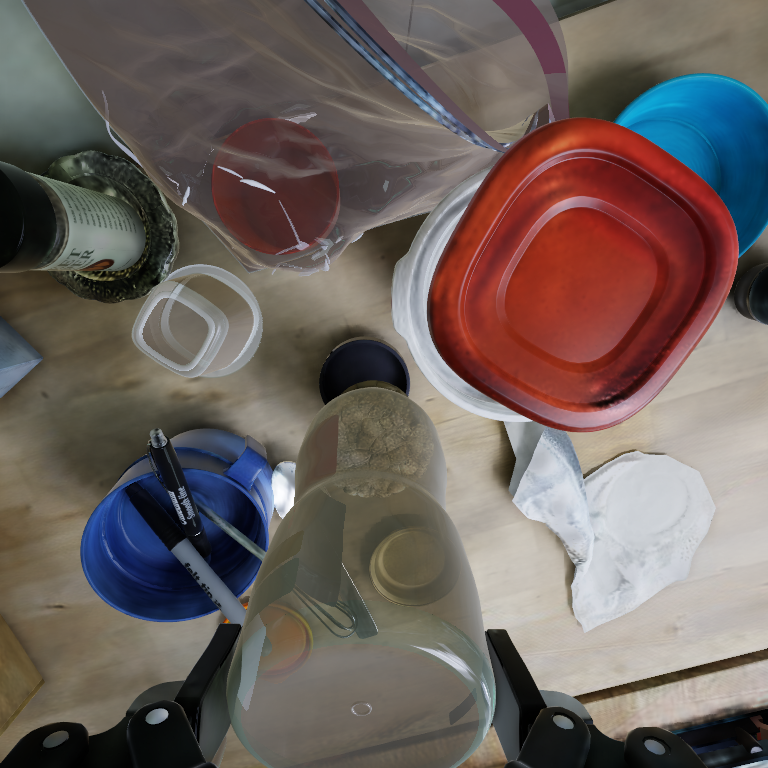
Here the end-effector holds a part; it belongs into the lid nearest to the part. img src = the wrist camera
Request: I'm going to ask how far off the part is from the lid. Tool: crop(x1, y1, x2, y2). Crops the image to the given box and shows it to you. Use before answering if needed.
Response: crop(180, 320, 600, 740)
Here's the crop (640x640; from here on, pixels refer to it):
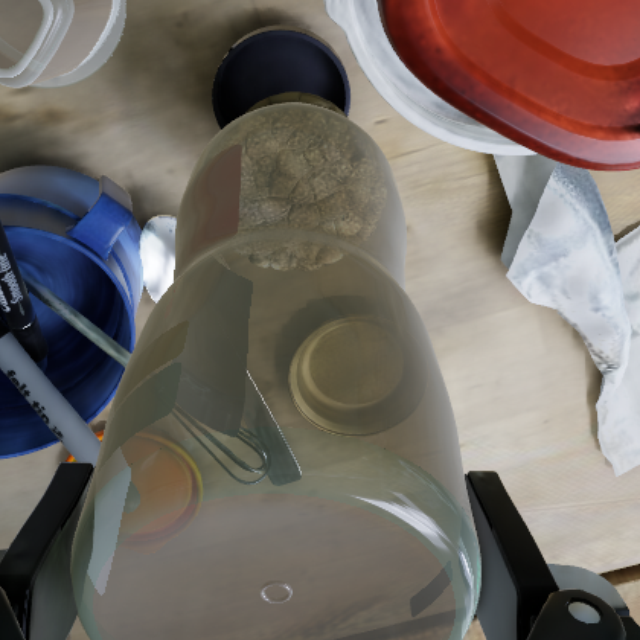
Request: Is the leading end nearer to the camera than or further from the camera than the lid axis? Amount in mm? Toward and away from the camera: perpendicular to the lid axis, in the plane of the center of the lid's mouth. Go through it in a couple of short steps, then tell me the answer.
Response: Leading end at (295, 150), lid at (281, 98)
Gap along the axis ≈ 17.6 mm
Pushed straight in, it lands at (295, 138)
Its miss has a component of 38.6 px further from the camera
Scale that way ≈ 2.06 px/mm
Offset = 38.6 / 2.06 = 18.7 mm
Answer: further, 18.7 mm
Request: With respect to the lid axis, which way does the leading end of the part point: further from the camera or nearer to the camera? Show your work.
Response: Leading end at (295, 150)
50 mm back along its center line: (293, 211)
If it were straight, that would be at (294, 193)
The difference has a component of 18.3 px further from the camera
At about 2.47 px/mm, that's 18.3 / 2.47 = 7.4 mm
Its back end leans asin(7.4 / 50) = 9° that way, so its leading end points nearer to the camera
Answer: nearer
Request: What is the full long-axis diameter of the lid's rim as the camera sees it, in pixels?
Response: 129 px
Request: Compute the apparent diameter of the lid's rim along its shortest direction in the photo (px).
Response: 123 px
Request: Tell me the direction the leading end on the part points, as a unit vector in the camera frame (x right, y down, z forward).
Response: [0.00, -0.39, 0.92]
